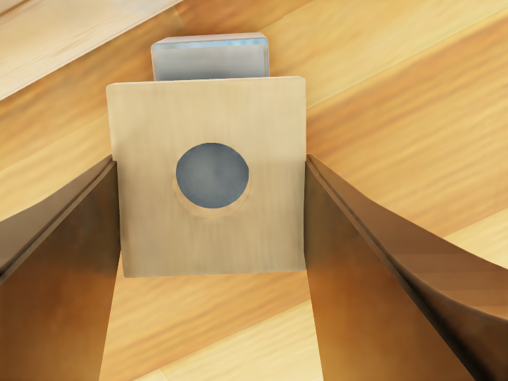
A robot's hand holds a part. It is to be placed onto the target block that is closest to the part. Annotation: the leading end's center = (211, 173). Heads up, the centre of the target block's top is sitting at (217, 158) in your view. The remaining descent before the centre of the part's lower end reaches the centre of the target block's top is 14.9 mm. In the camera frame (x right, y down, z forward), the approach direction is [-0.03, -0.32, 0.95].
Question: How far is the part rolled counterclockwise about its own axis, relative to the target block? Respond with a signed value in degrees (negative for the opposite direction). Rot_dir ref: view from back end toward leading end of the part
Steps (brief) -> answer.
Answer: Across its leading end, its midline runs from (121, 177) to (300, 170)
Matched to the target block, that would run from (121, 180) to (300, 167)
So it's rolled about 2° clockwise
Answer: -2

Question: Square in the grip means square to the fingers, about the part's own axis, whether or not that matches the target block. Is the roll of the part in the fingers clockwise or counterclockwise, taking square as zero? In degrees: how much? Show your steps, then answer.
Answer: Across its leading end, its midline runs from (121, 177) to (300, 170)
Square in the fingers, that would run from (121, 174) to (300, 173)
So it's rolled about 2° counterclockwise
Answer: Counterclockwise, 2°

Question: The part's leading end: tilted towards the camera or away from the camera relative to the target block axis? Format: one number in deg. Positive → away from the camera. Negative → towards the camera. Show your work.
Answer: If it were straight, the part would be seen about 17° from end-on
It's seen about 12° from end-on
Its back end leans 17 - 12 = 5° towards the camera, so its leading end points away from the camera
Answer: 5
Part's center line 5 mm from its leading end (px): (211, 178)
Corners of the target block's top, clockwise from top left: (148, 44), (268, 37), (278, 258), (173, 264)
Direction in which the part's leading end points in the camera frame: [-0.06, -0.24, 0.97]
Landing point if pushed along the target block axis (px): (214, 157)
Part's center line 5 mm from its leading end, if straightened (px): (210, 180)
